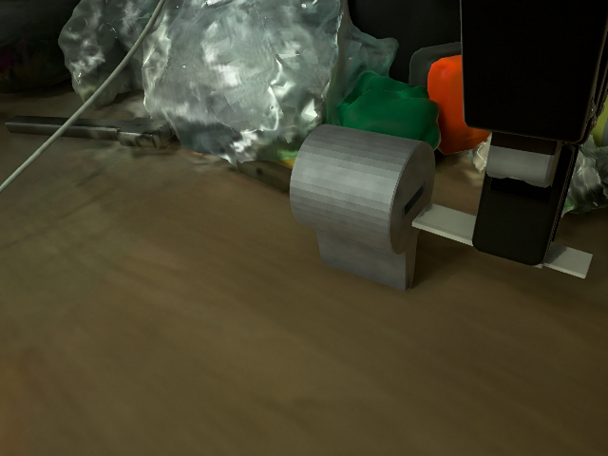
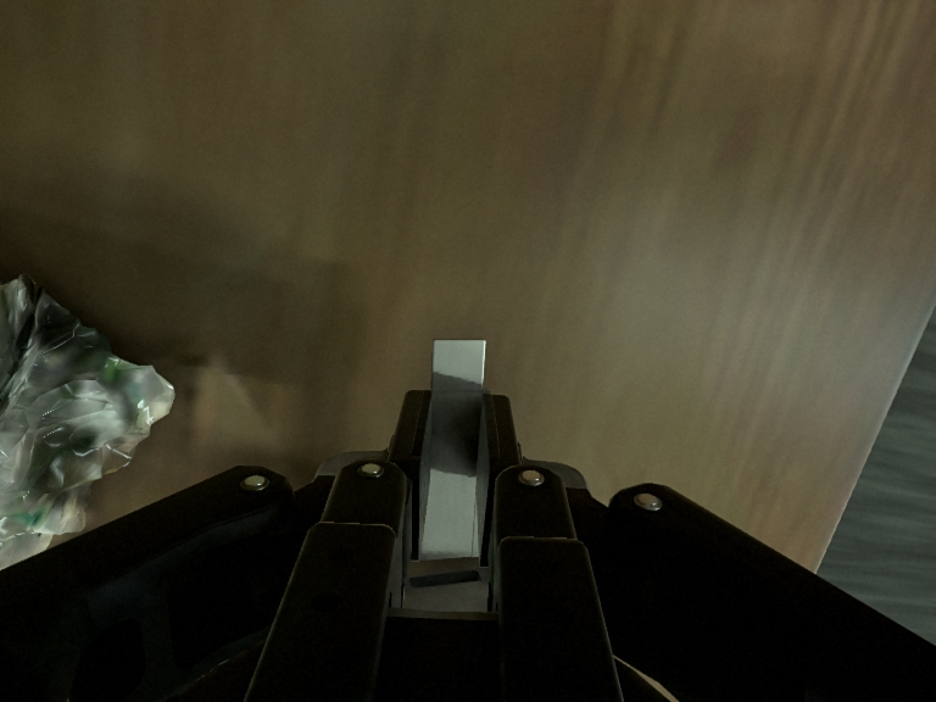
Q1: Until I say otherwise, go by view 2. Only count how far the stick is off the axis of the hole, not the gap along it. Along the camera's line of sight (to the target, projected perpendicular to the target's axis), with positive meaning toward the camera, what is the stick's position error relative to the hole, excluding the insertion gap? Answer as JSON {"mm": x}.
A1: {"mm": -4.5}
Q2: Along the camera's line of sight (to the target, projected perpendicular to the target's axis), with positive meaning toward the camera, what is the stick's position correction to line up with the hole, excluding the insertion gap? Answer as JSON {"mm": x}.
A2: {"mm": 4.5}
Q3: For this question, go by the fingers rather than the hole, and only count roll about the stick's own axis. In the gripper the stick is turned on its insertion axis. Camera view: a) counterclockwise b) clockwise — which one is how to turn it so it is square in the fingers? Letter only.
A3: b
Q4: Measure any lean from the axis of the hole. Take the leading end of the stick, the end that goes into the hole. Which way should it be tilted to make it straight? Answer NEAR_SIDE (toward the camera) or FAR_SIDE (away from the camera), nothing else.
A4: FAR_SIDE
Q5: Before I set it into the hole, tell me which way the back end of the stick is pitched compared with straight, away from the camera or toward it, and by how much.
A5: Away from the camera by 3°
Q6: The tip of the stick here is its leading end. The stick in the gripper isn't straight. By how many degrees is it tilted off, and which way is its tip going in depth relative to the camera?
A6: 3°, tip toward the camera
